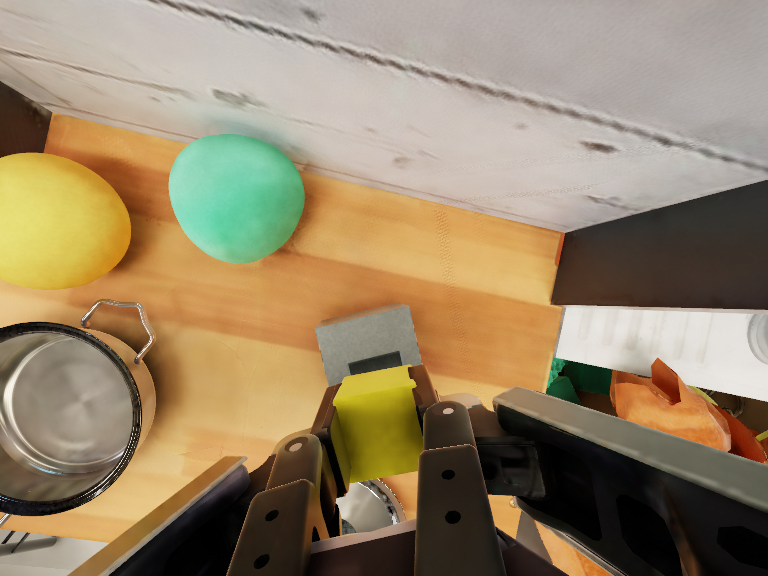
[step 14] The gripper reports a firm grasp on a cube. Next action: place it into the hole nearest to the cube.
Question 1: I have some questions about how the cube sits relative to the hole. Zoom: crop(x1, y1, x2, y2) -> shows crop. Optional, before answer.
crop(290, 320, 460, 490)
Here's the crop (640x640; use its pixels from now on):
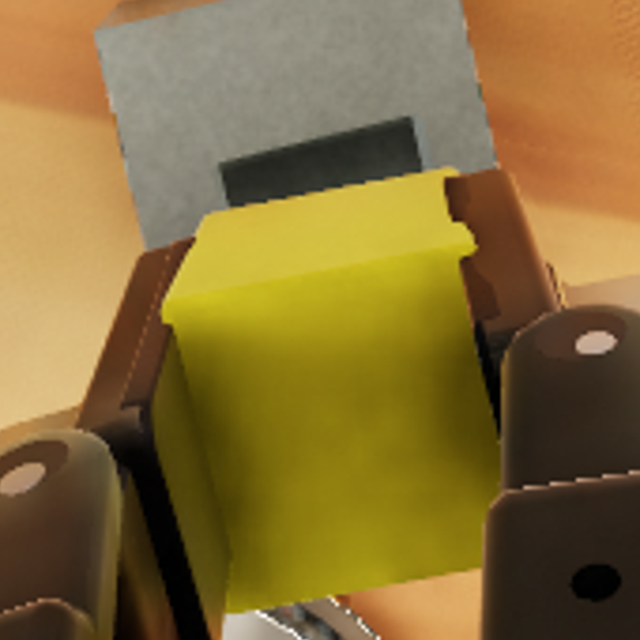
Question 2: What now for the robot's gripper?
Tilt the cube's back end 6° to the right, pivoting on its leading end. Shift the cube 0.8 mm to the right and 3.0 mm further from the camera. Then push it straight in.
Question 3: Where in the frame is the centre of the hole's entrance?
(341, 243)
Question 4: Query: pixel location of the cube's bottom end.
(354, 315)
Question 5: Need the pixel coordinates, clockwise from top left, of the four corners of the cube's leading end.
(201, 212), (457, 163), (507, 417), (252, 465)
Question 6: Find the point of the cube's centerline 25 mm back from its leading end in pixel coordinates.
(349, 413)
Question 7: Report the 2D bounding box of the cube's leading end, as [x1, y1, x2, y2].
[201, 163, 507, 465]
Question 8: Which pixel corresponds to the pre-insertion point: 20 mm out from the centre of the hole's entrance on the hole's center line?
(354, 289)
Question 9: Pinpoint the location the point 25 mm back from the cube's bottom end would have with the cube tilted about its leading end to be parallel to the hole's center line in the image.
(379, 408)
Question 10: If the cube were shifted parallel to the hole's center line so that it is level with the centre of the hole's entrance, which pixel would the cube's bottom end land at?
(330, 224)
